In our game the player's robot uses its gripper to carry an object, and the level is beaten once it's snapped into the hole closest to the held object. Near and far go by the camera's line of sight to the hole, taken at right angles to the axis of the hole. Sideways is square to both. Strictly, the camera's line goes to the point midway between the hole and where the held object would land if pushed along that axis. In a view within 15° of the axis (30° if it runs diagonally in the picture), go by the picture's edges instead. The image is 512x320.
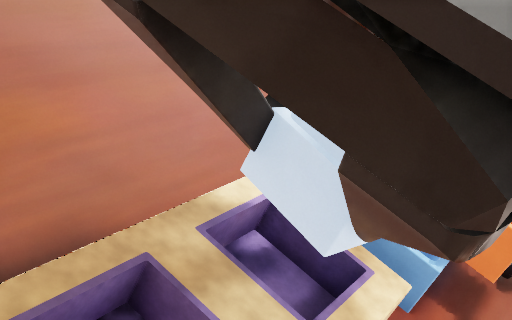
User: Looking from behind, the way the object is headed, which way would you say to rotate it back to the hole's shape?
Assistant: Counterclockwise.
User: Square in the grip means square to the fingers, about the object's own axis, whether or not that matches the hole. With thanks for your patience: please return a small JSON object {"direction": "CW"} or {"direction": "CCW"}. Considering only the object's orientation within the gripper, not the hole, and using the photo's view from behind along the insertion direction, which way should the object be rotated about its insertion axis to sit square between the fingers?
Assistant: {"direction": "CCW"}
